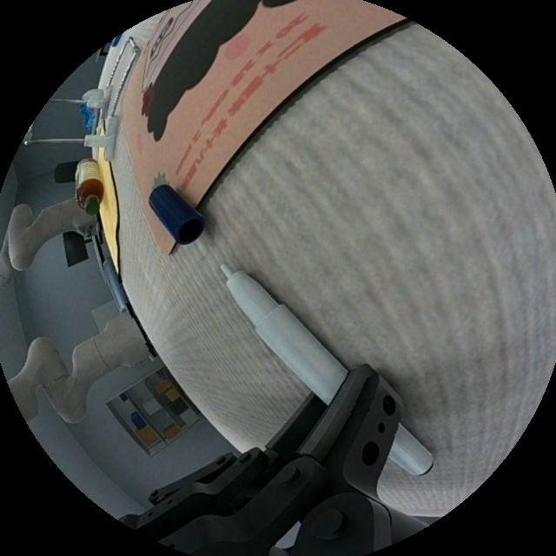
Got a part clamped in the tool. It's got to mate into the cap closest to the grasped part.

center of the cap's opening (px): (190, 230)
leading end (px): (223, 265)
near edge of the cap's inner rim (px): (184, 223)
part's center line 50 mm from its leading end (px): (314, 365)
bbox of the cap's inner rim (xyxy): [178, 218, 202, 242]
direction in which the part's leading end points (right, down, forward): [-0.67, -0.71, 0.21]
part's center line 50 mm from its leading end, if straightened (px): (320, 360)
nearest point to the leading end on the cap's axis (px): (218, 260)
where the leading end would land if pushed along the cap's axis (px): (196, 236)

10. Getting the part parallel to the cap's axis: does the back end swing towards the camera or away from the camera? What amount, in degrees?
towards, 1°

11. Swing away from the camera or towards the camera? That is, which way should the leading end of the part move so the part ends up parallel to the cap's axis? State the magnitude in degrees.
away, 1°

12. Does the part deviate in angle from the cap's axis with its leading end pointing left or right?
right

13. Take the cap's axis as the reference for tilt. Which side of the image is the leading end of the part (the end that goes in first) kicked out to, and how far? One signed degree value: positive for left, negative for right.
-3°

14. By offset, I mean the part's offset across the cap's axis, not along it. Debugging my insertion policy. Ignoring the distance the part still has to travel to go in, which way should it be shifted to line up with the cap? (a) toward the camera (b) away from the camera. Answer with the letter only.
a

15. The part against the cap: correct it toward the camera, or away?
toward the camera
